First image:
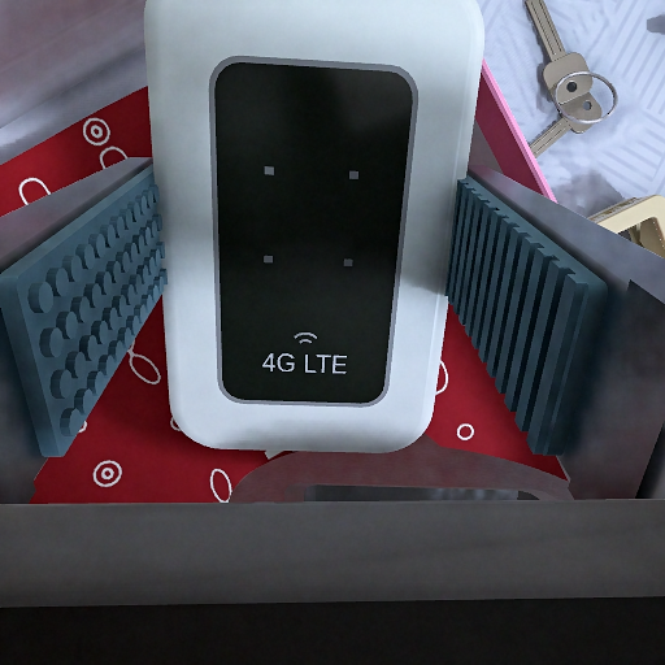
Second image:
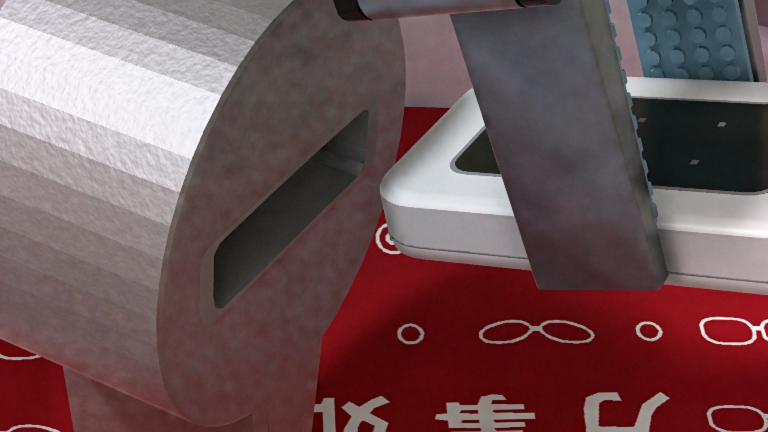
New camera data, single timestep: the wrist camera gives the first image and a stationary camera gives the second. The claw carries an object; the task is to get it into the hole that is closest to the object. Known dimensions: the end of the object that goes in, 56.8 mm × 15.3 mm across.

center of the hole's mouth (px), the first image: x=425, y=500
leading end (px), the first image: x=301, y=437
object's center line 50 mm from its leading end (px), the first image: x=309, y=221
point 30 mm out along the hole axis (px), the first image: x=434, y=375
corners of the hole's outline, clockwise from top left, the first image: x=303, y=484, x=530, y=490, x=560, y=519, x=303, y=512
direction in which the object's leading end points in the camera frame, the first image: [-0.05, 0.93, 0.38]
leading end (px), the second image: x=430, y=158
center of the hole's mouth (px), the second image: x=295, y=205
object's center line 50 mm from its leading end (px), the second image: x=662, y=175
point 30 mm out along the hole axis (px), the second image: x=432, y=256
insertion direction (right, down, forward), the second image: [-0.88, -0.32, 0.36]
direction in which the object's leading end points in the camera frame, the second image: [-0.86, -0.08, 0.50]
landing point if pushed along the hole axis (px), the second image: x=369, y=136
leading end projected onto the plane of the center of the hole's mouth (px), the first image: x=299, y=496
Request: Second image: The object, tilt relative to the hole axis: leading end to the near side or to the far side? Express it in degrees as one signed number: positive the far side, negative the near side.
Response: +10
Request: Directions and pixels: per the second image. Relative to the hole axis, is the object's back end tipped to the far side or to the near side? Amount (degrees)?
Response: near side, 10°
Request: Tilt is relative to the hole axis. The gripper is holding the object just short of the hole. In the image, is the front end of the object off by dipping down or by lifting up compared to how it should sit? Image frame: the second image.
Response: down
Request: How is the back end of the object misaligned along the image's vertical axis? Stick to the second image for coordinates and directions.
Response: Tilted up
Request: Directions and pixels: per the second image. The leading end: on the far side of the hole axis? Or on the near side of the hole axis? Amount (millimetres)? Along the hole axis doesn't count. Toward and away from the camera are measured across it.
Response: far side, 23.9 mm
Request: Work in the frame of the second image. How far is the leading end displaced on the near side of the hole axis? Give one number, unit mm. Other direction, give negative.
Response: -23.9
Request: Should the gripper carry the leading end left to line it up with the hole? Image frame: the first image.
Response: no
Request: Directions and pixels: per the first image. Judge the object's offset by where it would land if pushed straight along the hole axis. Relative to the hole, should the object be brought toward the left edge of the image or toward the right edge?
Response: It should be brought toward the right edge.
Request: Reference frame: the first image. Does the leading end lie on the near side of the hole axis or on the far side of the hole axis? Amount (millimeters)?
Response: near side, 3.3 mm
